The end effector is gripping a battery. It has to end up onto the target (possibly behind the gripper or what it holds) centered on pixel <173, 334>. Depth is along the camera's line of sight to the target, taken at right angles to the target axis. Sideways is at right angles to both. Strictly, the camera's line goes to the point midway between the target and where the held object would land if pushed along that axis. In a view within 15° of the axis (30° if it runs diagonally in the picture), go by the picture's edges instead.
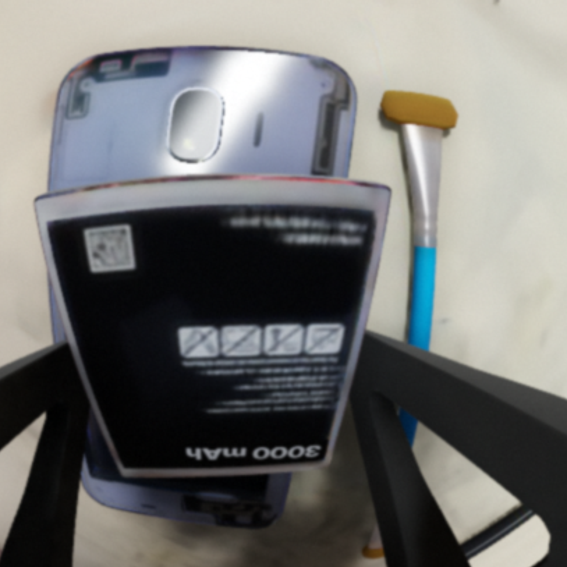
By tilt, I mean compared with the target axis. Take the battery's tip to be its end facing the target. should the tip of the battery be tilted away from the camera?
yes
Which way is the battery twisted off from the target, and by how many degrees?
Counterclockwise, 5.4°
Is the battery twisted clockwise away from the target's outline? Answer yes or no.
No
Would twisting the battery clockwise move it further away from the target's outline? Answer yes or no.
No
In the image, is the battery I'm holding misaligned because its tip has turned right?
No
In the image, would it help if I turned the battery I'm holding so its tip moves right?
Yes
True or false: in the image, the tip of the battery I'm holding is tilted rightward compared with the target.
False
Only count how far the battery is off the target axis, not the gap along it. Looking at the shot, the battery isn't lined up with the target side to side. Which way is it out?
Right
